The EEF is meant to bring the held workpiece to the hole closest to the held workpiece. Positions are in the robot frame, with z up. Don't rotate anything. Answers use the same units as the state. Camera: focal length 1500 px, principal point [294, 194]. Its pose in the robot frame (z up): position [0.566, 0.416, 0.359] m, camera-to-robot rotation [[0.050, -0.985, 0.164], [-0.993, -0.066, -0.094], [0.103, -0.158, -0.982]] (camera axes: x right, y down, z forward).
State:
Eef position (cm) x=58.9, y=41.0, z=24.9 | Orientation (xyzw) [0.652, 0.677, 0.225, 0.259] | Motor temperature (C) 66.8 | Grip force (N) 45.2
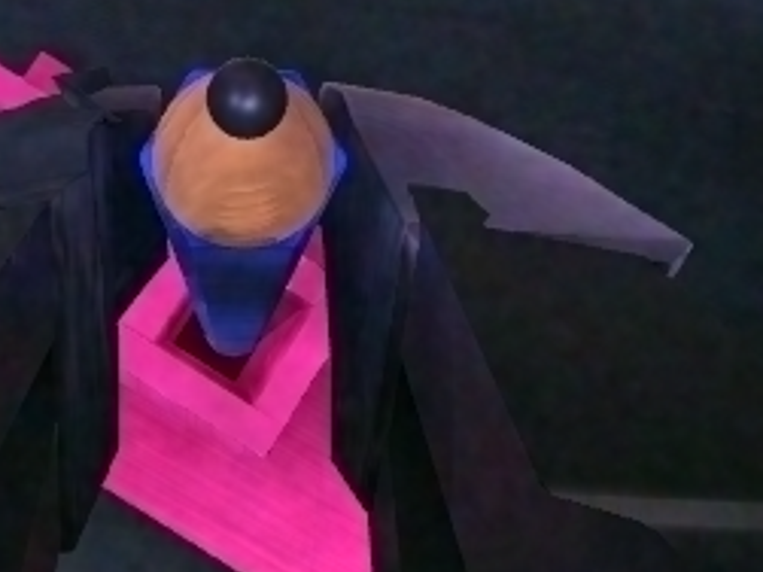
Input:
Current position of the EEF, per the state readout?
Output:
x=58.9, y=41.0, z=24.9
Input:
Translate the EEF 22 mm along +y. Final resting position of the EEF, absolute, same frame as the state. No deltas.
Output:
x=58.9, y=43.2, z=24.9
